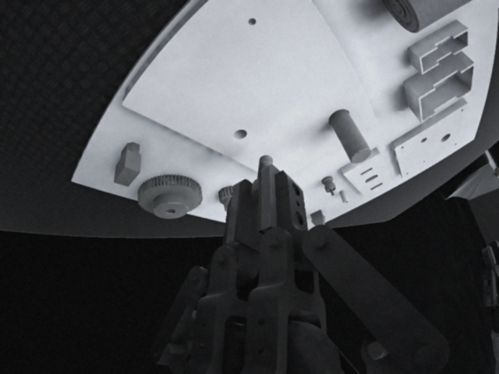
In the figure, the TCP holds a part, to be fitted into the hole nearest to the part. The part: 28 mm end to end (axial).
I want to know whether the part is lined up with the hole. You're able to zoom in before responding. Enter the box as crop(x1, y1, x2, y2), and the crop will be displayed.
crop(190, 90, 290, 190)
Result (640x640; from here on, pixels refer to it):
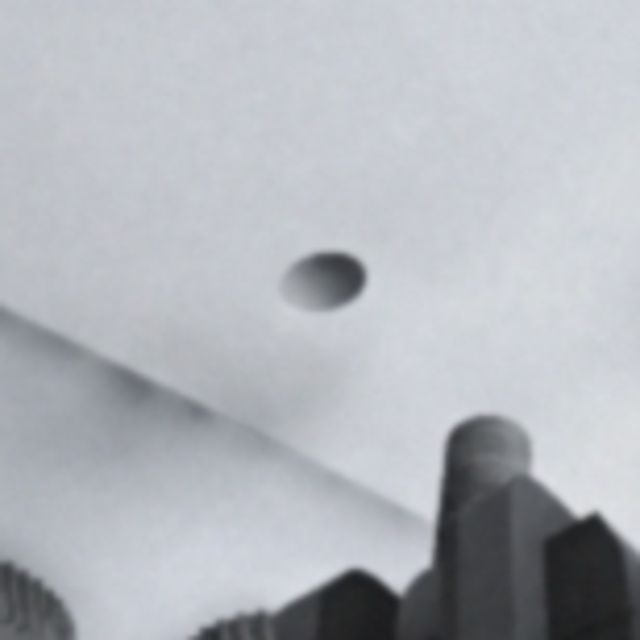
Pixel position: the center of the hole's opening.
(322, 284)
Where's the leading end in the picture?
(489, 446)
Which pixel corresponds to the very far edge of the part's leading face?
(493, 476)
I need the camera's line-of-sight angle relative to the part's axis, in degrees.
43 degrees
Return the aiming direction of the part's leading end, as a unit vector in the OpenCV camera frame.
[0.11, -0.76, 0.64]
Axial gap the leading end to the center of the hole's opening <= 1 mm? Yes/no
No
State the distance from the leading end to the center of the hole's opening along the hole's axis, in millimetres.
25.3 mm
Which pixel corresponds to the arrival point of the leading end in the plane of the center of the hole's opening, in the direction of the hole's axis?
(428, 252)
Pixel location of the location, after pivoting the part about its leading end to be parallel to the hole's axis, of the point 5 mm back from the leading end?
(502, 489)
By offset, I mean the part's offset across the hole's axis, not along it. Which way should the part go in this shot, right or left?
It should go left.
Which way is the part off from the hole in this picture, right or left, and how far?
Right, 11.3 mm
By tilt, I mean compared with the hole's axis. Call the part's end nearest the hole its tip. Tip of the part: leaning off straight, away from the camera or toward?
Away
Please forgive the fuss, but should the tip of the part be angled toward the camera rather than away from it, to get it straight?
Yes
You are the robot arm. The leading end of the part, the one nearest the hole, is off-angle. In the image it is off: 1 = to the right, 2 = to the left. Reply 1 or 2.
1
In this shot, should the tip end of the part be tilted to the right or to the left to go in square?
It should be tilted to the left.
